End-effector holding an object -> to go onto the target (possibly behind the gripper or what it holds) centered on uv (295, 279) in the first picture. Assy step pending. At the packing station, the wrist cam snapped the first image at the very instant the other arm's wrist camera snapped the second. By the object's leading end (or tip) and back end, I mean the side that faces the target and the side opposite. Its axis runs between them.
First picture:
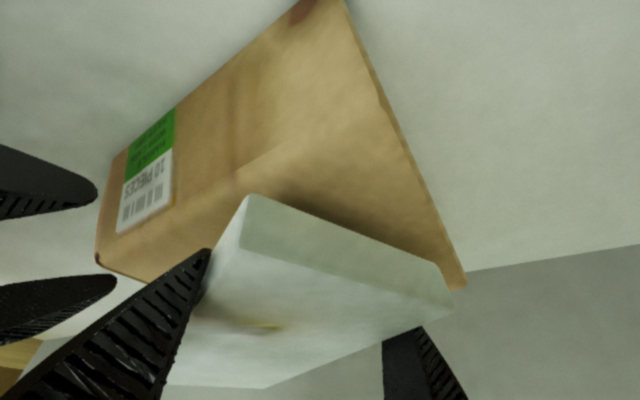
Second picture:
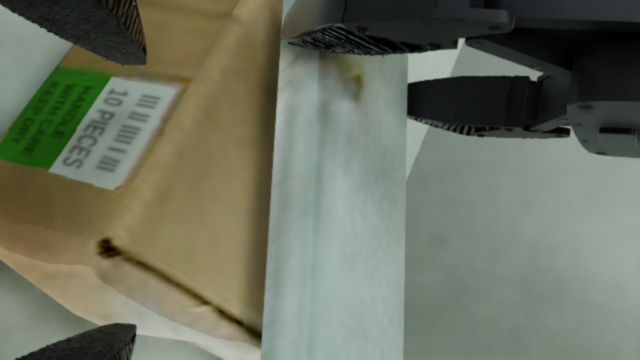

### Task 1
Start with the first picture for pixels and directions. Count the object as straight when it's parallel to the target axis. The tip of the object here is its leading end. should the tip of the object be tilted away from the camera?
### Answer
no
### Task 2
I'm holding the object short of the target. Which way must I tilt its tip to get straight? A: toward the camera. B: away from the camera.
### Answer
A
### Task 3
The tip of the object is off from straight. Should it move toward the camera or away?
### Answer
toward
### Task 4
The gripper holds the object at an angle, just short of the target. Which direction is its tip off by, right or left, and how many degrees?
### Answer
Left, 2.0 degrees
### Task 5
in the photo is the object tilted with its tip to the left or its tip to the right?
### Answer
left
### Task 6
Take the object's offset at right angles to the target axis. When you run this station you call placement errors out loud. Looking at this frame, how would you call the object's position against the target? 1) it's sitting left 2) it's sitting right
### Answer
1
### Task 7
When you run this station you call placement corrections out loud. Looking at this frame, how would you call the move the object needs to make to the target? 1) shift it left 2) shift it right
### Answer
2
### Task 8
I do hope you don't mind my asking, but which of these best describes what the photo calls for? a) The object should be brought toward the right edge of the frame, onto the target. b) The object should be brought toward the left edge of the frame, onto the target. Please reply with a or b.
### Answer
a
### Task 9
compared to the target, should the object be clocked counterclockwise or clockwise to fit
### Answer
clockwise
